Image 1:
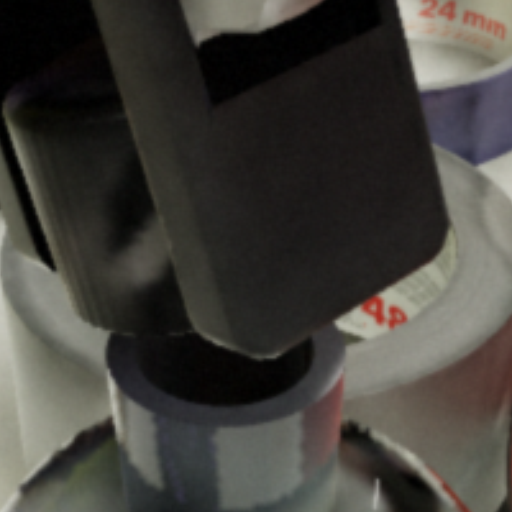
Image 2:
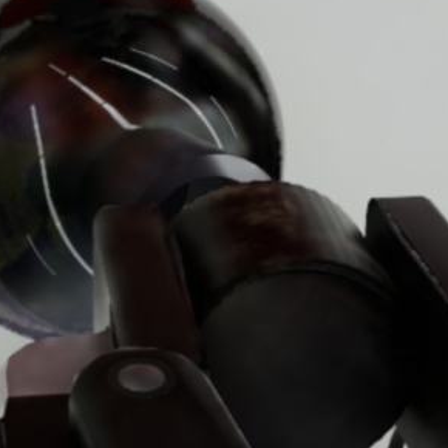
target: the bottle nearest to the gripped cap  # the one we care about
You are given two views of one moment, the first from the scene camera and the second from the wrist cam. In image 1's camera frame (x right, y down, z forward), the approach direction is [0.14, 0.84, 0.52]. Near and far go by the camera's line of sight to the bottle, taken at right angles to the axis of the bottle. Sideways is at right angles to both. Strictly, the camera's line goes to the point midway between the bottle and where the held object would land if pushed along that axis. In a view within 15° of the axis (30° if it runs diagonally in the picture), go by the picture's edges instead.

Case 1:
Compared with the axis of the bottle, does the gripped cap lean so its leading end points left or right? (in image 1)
right
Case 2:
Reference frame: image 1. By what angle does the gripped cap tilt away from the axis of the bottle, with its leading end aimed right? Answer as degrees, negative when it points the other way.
14
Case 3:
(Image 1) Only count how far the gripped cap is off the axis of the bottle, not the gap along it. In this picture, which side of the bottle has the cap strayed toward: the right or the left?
It has strayed toward the left.
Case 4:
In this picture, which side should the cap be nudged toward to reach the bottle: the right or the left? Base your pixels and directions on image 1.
It should be nudged toward the right.
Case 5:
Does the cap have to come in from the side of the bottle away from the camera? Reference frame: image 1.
No
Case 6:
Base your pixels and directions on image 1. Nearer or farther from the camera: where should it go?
farther
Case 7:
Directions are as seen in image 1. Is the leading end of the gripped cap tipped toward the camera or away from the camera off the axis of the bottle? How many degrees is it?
8° toward
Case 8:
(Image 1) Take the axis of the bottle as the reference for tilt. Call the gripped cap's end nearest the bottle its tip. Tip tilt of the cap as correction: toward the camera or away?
As correction, the tip should be tilted 8° away from the camera.
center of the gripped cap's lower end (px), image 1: [211, 258]
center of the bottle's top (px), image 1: [223, 348]
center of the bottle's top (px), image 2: [207, 239]
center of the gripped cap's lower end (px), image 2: [255, 282]
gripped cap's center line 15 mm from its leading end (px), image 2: [284, 349]
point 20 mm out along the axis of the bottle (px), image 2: [283, 298]
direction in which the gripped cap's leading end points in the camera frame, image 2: [-0.03, -0.35, 0.94]
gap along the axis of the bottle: 11 mm
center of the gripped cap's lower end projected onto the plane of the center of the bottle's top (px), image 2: [213, 249]
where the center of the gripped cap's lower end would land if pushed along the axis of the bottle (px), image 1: [216, 359]
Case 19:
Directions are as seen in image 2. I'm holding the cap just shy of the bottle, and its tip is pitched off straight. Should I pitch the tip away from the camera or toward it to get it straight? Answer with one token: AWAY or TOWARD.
TOWARD
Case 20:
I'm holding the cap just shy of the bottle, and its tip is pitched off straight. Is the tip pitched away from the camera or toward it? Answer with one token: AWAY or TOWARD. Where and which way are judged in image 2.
AWAY
